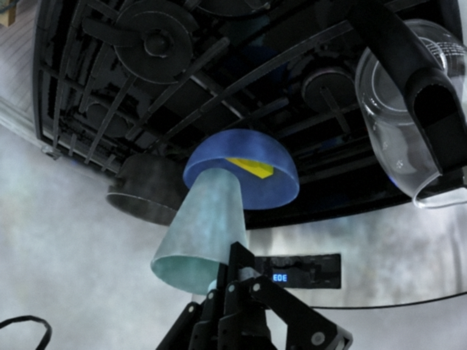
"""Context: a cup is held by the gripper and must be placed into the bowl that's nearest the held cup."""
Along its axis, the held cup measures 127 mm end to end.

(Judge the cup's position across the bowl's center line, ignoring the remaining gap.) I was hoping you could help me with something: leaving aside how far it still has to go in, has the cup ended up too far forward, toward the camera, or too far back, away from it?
forward
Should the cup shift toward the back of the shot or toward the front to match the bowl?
Toward the back
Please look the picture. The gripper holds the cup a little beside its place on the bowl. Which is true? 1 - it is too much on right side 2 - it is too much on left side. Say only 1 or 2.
2
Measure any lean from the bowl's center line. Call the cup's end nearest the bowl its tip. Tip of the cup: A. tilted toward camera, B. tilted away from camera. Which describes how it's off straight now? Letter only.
B
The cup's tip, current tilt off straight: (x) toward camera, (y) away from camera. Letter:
y
